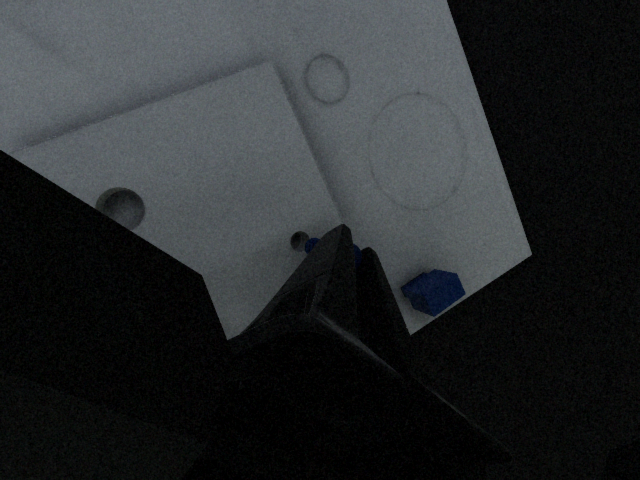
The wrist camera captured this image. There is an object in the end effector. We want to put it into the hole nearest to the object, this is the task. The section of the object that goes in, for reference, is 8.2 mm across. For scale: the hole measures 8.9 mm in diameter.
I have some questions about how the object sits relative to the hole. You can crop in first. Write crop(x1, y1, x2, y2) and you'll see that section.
crop(260, 210, 360, 310)
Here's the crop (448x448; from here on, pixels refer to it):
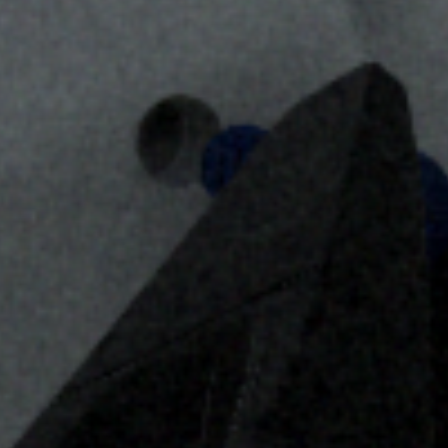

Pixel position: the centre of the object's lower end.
(235, 163)

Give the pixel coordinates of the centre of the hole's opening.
(181, 141)

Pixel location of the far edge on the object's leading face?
(270, 170)

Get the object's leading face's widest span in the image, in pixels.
84 px

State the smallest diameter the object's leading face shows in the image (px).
70 px

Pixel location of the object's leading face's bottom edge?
(225, 204)

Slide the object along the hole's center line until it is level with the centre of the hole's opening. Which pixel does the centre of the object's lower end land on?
(221, 160)

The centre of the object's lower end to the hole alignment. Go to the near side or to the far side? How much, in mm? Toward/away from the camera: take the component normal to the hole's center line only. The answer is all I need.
near side, 4.6 mm

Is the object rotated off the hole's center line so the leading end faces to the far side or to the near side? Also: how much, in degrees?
Can't tell exactly from this view: somewhere between 24 degrees to the near side and 21 degrees to the far side. I'd look again from closer, or from another side.

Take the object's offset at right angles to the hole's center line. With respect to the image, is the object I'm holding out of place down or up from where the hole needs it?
down

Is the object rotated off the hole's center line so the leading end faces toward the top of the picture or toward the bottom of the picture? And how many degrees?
Can't tell exactly from this view: probably between 13 degrees up and 31 degrees down. I'd look again from closer, or from another side.
